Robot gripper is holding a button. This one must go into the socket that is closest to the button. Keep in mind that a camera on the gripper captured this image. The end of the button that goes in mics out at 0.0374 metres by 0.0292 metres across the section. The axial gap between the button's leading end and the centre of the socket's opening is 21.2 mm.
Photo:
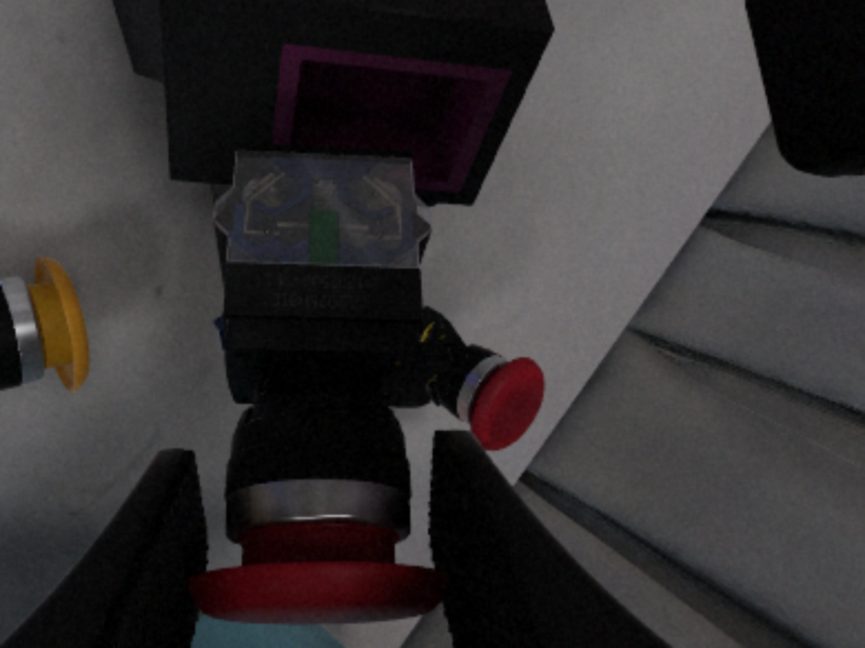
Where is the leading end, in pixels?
(321, 193)

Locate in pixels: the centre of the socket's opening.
(381, 127)

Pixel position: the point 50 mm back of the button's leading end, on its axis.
(318, 442)

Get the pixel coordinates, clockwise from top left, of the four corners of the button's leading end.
(233, 141), (415, 150), (393, 236), (241, 230)

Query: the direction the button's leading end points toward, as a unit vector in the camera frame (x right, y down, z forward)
[-0.01, -0.88, 0.47]

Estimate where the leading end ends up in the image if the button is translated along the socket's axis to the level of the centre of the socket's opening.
(319, 120)

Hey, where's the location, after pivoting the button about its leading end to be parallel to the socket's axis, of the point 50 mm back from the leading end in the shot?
(325, 429)

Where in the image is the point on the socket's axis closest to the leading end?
(388, 200)

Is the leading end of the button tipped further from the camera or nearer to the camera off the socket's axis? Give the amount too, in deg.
Nearer, 6°

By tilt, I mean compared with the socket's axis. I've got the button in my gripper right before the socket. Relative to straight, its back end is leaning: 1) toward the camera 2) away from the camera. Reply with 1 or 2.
2

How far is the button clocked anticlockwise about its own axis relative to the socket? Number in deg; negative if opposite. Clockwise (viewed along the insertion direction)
5

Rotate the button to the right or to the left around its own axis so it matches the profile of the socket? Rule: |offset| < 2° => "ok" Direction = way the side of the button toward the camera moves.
Right

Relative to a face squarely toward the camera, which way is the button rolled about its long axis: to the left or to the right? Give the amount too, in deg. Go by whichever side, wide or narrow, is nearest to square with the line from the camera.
Right, 2°

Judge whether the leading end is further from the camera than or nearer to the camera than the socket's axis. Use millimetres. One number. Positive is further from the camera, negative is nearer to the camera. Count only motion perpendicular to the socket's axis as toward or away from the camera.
-3.0

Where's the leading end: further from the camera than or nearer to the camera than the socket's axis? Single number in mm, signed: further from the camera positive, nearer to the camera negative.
-3.0

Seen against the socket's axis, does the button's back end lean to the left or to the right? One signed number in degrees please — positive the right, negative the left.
-2

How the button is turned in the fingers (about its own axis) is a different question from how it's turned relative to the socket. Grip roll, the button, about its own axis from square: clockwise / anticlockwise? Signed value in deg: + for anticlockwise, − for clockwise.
-6
